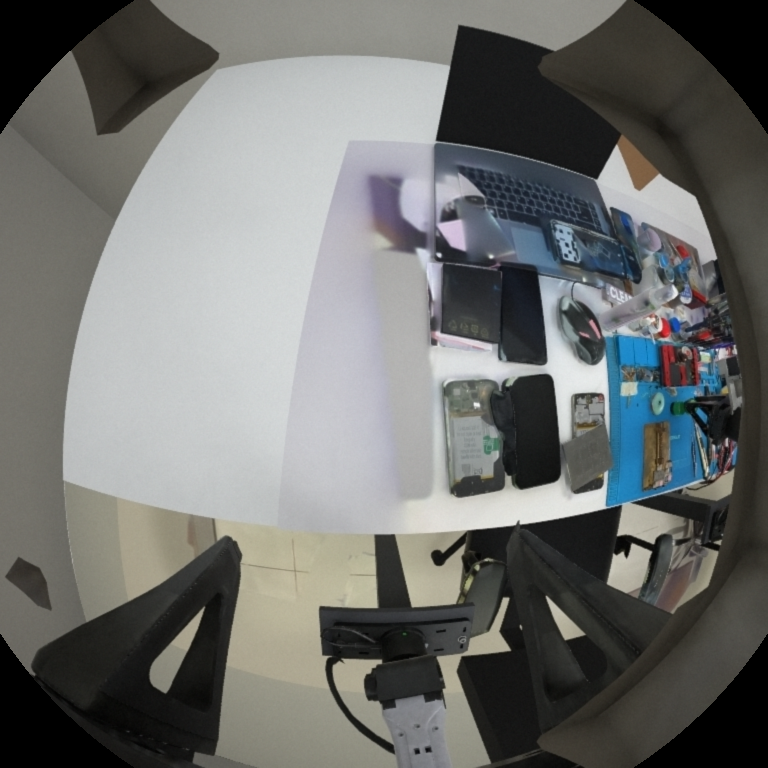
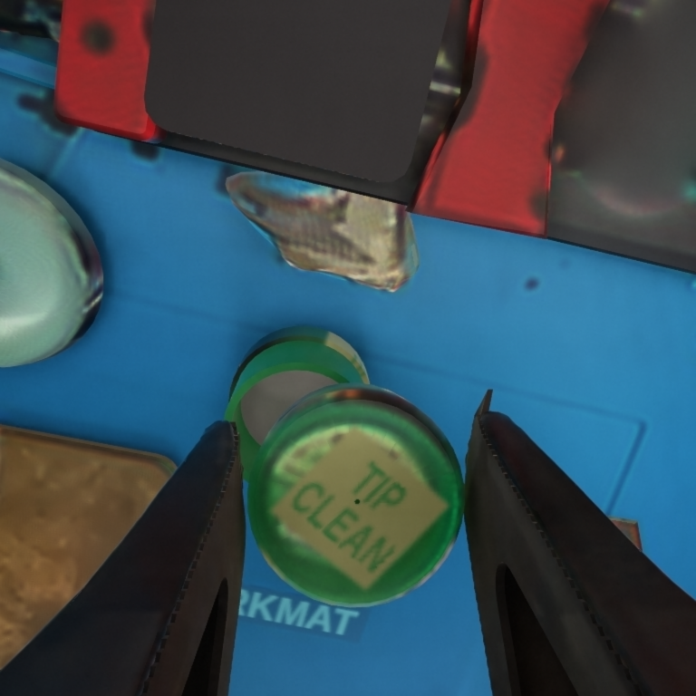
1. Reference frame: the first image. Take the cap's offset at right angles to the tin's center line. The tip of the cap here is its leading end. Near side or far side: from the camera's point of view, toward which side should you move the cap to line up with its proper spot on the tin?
Near side
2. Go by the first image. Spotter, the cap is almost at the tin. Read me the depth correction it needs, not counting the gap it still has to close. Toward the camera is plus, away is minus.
+9 mm
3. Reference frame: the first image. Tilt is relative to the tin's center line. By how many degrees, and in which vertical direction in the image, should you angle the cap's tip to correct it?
16° up
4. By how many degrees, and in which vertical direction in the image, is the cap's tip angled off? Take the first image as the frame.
16° down
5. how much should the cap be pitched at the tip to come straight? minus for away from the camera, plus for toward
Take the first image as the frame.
+5°
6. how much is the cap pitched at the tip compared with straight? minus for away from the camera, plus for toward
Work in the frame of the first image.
-5°
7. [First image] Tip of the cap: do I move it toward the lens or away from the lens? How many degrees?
Toward the lens, 5°
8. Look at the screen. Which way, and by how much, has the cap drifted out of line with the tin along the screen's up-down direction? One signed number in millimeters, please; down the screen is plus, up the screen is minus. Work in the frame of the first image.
+1 mm
